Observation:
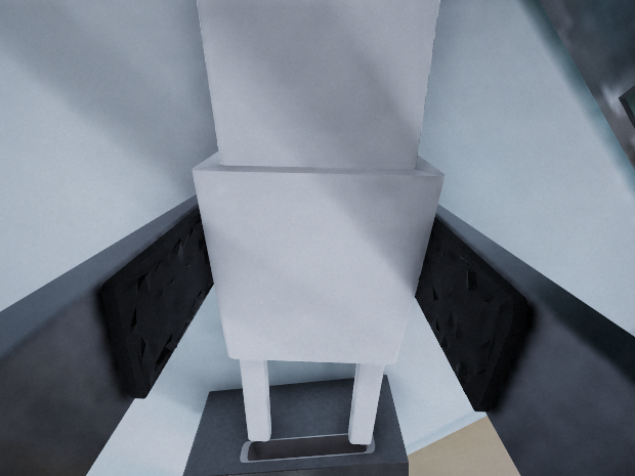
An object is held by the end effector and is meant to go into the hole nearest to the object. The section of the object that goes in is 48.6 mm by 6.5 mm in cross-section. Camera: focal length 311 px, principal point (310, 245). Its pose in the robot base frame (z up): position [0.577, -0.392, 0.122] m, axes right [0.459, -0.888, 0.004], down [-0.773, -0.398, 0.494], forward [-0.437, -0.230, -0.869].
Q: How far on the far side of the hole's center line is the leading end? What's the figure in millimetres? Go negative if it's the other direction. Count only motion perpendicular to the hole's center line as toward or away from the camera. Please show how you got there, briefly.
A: Leading end at (309, 435), hole at (306, 447)
Gap along the axis ≈ 8.6 mm
Pushed straight in, it lands at (312, 447)
Its miss has a component of 2.5 px to the near side
Scale that way ≈ 2.51 px/mm
Offset = 2.5 / 2.51 = 1.0 mm
So: -1.0

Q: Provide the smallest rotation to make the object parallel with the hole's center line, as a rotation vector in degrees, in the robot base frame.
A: [1, -1, 9]

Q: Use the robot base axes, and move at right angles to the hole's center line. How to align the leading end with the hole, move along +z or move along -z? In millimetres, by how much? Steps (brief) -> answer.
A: Move right ≈ -2.4 mm, along [0.56, -0.78, -0.27]
Move to the far side ≈ 1.0 mm, along [-0.16, 0.22, -0.96]
z: -2.4 × -0.27 + 1.0 × -0.96 = -0.3 mm
So: 0.3 mm -z

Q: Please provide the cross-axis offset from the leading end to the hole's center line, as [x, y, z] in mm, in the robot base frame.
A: [-1.5, 2.1, -0.3]

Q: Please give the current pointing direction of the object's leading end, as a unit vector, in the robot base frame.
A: [-0.89, -0.45, 0.03]

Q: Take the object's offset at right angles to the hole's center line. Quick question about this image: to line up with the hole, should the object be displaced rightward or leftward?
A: It should be displaced leftward.

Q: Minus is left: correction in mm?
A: -2.4 mm

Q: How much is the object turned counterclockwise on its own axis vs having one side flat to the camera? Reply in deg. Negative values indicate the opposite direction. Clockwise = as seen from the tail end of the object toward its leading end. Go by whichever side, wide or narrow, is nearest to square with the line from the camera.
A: -1

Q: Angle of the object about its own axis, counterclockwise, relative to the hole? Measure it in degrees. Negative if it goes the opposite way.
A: -1

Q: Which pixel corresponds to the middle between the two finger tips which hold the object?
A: (314, 233)

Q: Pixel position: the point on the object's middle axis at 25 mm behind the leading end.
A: (310, 393)

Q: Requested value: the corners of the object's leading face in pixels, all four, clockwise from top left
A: (250, 426), (369, 429), (372, 444), (247, 441)

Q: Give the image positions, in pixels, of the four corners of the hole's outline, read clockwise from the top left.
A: (249, 442), (365, 432), (368, 452), (246, 461)

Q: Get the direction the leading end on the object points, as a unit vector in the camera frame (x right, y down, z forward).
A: [-0.01, 0.88, 0.47]

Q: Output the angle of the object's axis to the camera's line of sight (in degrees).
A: 31

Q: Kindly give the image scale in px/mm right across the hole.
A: 2.5

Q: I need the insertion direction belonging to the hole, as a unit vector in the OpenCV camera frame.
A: [0.15, 0.86, 0.49]

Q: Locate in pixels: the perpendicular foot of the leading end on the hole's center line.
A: (303, 435)
